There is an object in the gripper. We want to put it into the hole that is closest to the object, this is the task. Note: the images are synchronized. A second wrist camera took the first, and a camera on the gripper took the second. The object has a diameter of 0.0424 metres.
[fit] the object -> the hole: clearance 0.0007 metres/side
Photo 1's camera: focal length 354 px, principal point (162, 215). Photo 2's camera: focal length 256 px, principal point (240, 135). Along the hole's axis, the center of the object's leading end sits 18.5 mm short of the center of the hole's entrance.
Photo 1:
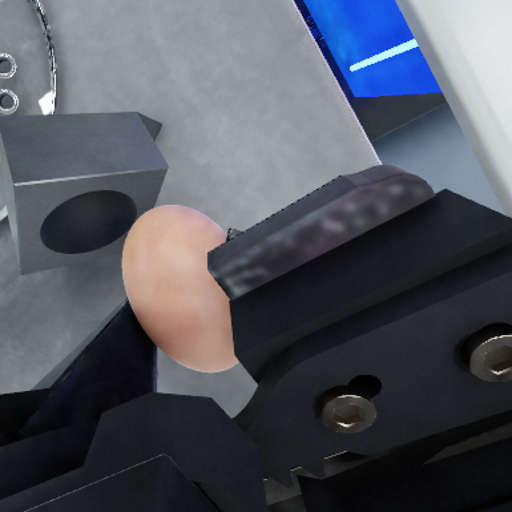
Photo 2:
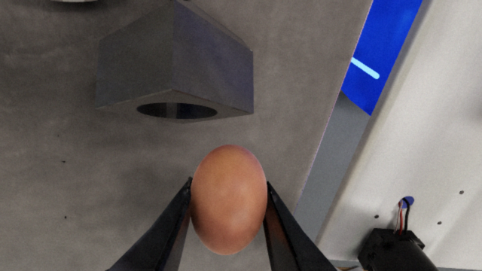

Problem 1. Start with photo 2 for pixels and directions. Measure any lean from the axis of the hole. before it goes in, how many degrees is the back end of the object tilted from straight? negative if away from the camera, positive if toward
-11°

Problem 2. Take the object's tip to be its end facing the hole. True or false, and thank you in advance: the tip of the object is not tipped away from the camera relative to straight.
True

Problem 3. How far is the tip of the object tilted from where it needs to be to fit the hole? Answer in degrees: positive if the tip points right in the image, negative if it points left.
+3°

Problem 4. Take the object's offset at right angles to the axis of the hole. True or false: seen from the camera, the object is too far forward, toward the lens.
True

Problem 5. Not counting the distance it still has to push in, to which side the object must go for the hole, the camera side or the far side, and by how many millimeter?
To the far side, 6.6 mm.
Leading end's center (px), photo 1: (151, 212)
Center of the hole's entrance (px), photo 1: (90, 224)
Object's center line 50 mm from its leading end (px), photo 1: (215, 337)
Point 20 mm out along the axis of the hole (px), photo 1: (104, 261)
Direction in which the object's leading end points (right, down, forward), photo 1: [-0.43, -0.83, 0.35]
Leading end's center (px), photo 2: (232, 144)
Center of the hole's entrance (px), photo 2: (178, 112)
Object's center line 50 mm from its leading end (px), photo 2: (225, 233)
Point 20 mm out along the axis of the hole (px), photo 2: (177, 147)
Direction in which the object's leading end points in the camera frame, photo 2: [0.08, -1.00, -0.06]
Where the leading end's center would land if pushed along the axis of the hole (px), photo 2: (232, 111)
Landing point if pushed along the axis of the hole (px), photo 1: (134, 178)

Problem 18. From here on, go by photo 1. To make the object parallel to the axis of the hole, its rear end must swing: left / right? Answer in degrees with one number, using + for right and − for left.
-1

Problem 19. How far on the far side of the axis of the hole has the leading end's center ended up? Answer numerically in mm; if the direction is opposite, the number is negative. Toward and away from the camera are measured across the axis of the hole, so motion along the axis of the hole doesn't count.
-18.1
